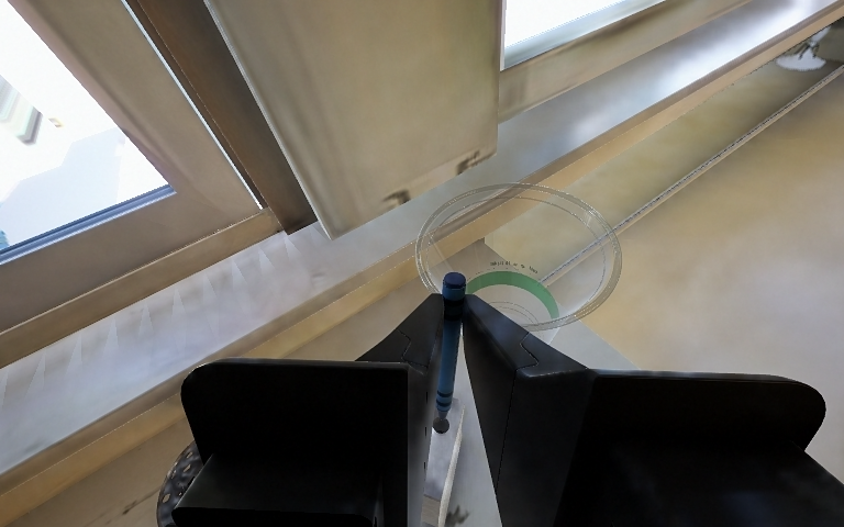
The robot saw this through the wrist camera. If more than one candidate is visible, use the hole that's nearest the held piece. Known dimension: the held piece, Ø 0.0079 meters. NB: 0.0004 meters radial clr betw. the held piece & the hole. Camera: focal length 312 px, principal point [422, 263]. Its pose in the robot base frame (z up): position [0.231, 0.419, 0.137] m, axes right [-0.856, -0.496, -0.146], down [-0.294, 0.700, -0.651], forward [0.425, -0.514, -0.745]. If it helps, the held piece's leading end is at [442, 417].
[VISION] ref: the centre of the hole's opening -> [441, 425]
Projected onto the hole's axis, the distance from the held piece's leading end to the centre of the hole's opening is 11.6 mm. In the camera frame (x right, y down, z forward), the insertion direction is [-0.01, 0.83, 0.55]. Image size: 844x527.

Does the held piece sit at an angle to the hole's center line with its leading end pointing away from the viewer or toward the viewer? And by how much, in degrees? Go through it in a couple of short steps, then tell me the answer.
If it were straight, the held piece would be seen about 30° from end-on
It's seen about 29° from end-on
Its rear end leans 30 - 29 = 1° toward the viewer, so its leading end points away from the viewer
=> away, 1°
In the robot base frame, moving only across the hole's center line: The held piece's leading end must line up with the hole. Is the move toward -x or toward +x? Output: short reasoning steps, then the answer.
Move to the right ≈ -0.3 mm, along [-0.92, -0.38, -0.12]
Move away from the viewer ≈ 2.5 mm, along [0.40, -0.87, -0.28]
x: -0.3 × -0.92 + 2.5 × 0.4 = 1.3 mm
=> +x
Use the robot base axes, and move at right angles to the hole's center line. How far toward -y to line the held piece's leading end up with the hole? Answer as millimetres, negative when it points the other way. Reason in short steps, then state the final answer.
Move to the right ≈ -0.3 mm, along [-0.92, -0.38, -0.12]
Move away from the viewer ≈ 2.5 mm, along [0.40, -0.87, -0.28]
y: -0.3 × -0.38 + 2.5 × -0.87 = -2.1 mm
=> 2.1
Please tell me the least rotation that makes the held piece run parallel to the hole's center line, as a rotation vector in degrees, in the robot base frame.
[1, 1, 0]
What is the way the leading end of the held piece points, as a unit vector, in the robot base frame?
[0.01, 0.29, -0.96]
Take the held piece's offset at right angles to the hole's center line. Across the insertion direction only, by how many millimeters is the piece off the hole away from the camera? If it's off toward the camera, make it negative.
-2.5 mm
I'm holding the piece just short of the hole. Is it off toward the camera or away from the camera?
It's off toward the camera.
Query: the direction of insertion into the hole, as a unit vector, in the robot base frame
[0.00, 0.30, -0.95]
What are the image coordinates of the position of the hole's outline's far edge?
[441, 416]
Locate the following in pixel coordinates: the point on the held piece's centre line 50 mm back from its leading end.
[448, 349]
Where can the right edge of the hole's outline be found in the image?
[449, 426]
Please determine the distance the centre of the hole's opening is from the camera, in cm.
18.1 cm
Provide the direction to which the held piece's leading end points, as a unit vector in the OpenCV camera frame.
[-0.01, 0.82, 0.57]
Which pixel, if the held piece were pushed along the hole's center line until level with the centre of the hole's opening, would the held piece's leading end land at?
[441, 429]
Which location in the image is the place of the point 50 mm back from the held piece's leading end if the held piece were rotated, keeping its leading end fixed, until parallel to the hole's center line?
[448, 346]
